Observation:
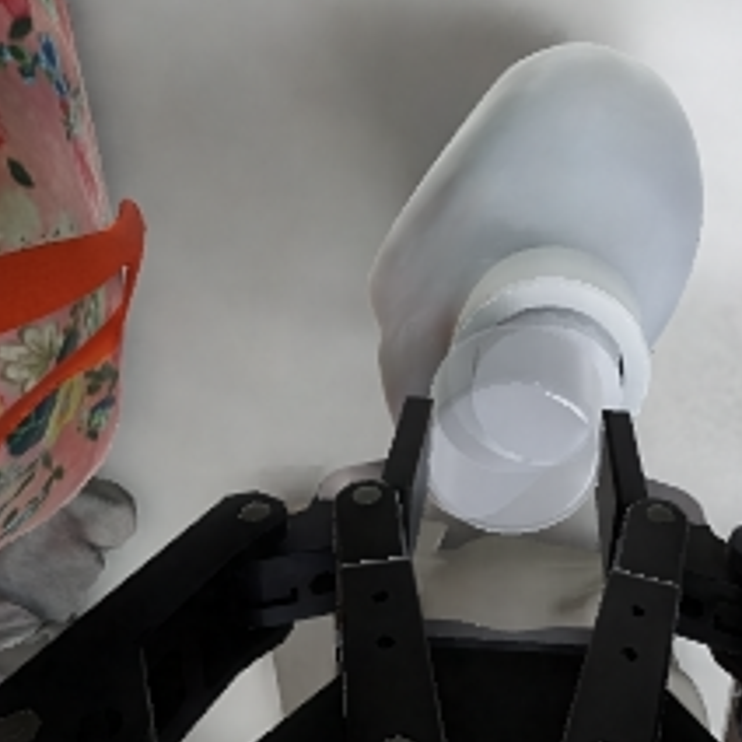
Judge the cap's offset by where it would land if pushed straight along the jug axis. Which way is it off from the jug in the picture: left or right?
Left
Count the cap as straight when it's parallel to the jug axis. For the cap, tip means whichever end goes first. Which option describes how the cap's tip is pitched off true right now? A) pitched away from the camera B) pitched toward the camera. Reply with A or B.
B
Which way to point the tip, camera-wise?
Away from the camera.
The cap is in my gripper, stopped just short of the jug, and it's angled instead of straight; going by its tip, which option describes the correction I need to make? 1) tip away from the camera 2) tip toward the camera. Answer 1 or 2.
1
